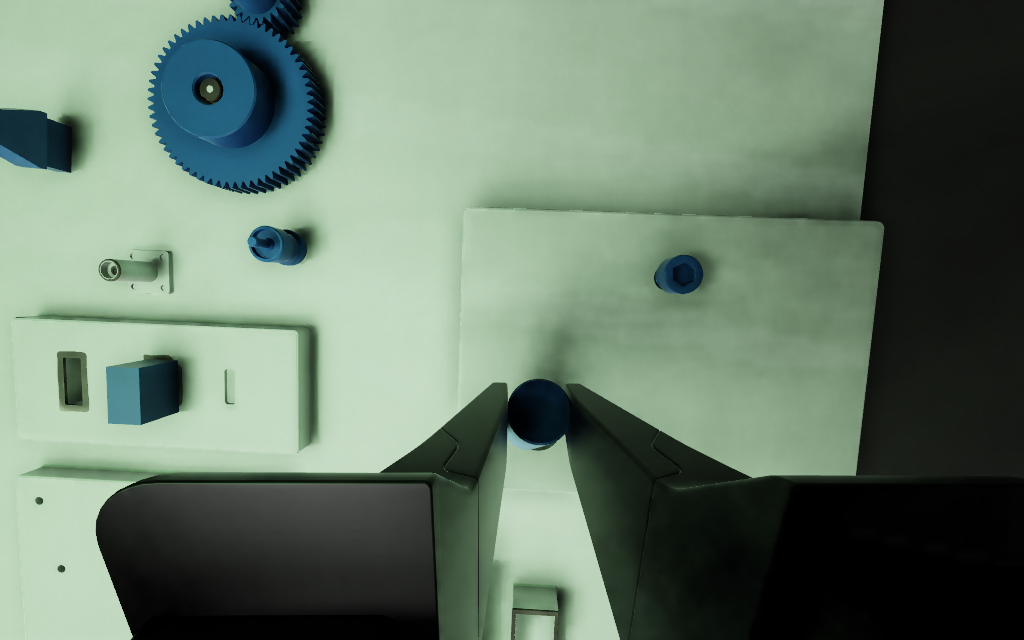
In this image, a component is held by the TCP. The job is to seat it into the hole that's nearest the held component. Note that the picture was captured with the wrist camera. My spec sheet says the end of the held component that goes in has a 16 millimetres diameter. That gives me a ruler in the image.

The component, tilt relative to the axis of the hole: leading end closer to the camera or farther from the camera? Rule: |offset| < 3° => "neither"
farther
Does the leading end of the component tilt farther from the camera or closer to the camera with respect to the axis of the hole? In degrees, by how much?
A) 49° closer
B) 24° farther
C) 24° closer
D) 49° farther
B
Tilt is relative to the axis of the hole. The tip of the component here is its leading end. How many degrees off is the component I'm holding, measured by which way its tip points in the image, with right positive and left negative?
-5°
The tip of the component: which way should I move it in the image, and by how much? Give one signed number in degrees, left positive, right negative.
-5°
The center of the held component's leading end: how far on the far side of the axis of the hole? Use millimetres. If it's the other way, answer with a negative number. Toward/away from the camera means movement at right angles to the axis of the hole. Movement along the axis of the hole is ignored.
-3
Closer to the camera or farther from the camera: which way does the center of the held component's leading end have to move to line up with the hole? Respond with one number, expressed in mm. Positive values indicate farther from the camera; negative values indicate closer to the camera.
3
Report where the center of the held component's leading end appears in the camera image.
[526, 426]
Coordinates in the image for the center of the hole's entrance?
[538, 428]
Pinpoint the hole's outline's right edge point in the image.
[560, 427]
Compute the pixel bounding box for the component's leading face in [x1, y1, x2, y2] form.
[504, 404, 548, 449]
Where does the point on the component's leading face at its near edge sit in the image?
[524, 404]
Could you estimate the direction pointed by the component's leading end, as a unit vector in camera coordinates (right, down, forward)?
[-0.03, 0.34, 0.94]
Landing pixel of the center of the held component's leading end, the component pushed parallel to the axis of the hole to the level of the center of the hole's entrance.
[526, 421]
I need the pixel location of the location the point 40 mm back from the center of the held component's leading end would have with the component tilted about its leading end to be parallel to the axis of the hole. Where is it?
[528, 481]
